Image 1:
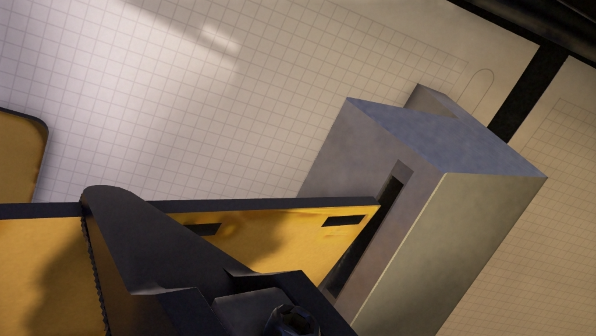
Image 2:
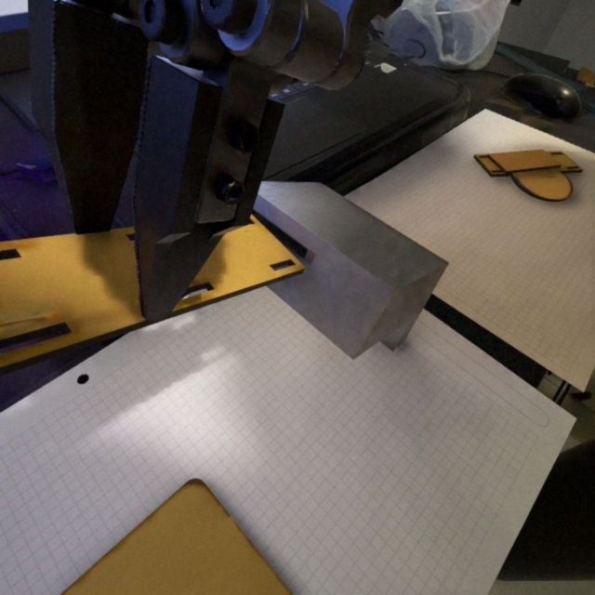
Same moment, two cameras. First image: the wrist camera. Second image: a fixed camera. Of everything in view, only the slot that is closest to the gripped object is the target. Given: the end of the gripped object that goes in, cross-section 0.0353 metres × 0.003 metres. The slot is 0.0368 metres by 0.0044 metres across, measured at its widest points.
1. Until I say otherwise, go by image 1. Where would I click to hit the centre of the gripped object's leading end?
[340, 249]
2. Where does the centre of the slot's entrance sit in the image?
[362, 239]
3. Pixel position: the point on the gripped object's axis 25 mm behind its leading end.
[265, 258]
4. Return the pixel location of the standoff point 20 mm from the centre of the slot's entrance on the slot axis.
[307, 245]
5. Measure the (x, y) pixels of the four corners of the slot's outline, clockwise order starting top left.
[391, 174], [404, 184], [335, 299], [325, 287]
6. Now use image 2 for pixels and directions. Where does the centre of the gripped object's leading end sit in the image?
[276, 242]
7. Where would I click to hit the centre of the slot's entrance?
[275, 231]
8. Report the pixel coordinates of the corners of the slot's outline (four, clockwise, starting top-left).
[248, 205], [307, 249], [304, 258], [245, 214]
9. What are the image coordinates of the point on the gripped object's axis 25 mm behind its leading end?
[231, 252]
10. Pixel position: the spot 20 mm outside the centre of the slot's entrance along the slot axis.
[240, 236]
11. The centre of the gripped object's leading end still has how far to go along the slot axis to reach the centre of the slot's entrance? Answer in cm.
0.31 cm
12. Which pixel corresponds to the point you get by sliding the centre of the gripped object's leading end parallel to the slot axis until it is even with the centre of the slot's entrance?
[281, 241]
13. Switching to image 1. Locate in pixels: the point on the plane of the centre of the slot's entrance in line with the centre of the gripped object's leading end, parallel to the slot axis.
[348, 248]
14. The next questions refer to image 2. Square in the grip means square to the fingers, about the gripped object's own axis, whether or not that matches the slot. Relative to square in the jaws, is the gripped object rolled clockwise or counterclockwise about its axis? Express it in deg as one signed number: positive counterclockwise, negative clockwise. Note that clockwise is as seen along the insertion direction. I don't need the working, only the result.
-9
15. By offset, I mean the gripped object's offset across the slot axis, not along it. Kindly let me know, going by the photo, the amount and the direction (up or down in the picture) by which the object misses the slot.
Down, 4.7 mm
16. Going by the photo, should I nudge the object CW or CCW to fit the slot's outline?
Nudge it 9° CCW.
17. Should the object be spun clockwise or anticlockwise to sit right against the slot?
anticlockwise
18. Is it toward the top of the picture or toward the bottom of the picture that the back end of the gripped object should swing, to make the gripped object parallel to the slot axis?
up
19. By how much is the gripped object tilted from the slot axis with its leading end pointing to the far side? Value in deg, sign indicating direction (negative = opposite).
0
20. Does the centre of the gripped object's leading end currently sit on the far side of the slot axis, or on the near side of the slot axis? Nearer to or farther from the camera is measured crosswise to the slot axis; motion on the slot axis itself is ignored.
near side
